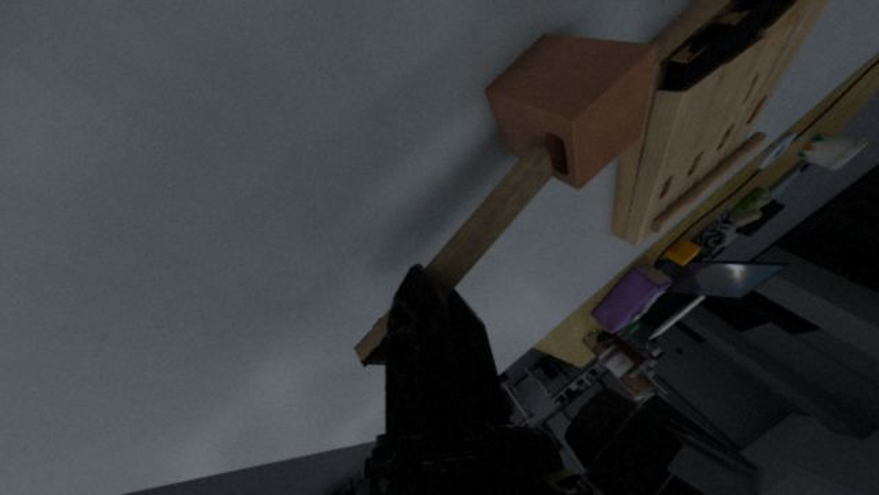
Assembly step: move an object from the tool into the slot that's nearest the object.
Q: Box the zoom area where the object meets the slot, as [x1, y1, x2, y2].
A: [380, 70, 610, 300]
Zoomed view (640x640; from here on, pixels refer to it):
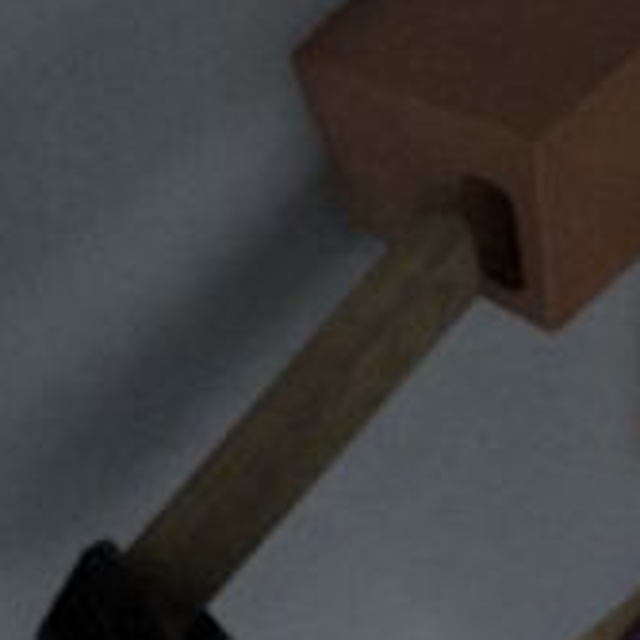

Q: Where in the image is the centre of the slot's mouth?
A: (492, 236)

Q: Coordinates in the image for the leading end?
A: (456, 249)

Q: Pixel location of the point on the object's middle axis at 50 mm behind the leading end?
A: (282, 449)

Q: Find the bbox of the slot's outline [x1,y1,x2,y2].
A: [459, 175, 524, 292]

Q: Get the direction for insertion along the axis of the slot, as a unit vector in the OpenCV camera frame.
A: [0.74, -0.67, -0.06]

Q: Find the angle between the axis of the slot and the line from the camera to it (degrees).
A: 64 deg

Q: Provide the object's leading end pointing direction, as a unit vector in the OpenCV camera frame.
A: [0.66, -0.75, -0.02]

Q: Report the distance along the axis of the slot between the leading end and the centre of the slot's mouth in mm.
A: 1.2 mm

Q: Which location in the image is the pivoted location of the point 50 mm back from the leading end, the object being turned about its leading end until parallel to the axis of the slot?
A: (258, 427)

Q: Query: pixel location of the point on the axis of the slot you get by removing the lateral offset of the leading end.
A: (487, 241)

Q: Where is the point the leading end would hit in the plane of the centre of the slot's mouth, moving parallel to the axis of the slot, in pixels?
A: (461, 245)

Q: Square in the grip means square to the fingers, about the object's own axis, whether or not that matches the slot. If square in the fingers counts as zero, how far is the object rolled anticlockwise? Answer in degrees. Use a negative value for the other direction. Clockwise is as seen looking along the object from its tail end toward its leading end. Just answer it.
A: -12

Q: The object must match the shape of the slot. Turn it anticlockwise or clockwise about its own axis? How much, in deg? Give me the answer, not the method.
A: Anticlockwise, 4 deg

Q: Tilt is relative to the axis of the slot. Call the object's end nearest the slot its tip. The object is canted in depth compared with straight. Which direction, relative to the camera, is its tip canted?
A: Away from the camera

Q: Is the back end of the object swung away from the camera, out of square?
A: No

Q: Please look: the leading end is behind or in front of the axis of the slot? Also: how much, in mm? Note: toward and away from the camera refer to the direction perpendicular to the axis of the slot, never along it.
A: Behind, 10.8 mm

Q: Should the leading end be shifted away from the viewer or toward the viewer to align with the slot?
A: Toward

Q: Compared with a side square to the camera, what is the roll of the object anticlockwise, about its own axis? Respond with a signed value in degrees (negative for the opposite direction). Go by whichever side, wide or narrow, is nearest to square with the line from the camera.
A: 32

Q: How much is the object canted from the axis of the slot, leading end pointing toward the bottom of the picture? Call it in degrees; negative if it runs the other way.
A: -7

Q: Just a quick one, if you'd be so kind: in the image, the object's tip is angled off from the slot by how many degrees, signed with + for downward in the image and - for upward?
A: -7°
